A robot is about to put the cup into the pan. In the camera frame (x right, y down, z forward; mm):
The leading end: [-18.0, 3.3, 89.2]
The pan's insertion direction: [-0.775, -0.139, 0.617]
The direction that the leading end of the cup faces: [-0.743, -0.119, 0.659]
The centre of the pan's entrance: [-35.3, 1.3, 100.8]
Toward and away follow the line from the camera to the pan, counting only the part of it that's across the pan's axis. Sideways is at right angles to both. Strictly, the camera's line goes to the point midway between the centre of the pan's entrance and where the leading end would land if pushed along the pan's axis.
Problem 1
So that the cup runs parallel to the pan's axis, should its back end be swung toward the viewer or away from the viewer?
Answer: away

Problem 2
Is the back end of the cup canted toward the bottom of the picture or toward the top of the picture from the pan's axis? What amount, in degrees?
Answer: 0.5° up

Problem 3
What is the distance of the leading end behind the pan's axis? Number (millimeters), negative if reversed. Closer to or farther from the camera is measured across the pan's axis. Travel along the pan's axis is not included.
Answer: 1

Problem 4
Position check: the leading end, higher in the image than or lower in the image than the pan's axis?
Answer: higher
